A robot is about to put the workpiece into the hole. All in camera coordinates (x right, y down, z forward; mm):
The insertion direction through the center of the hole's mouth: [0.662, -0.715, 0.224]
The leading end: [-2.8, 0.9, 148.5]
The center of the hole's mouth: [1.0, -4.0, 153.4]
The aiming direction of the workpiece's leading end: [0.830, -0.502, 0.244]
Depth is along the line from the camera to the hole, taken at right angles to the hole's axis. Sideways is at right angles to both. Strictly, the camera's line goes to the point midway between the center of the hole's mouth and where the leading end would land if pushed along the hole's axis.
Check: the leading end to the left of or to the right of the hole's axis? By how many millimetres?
right, 0.5 mm
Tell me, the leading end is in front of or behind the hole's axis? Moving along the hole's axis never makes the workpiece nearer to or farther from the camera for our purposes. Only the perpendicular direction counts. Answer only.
in front
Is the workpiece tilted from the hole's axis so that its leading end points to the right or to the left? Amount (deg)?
right, 15.6°
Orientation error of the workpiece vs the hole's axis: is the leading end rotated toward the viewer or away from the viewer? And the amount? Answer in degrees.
away, 1.5°
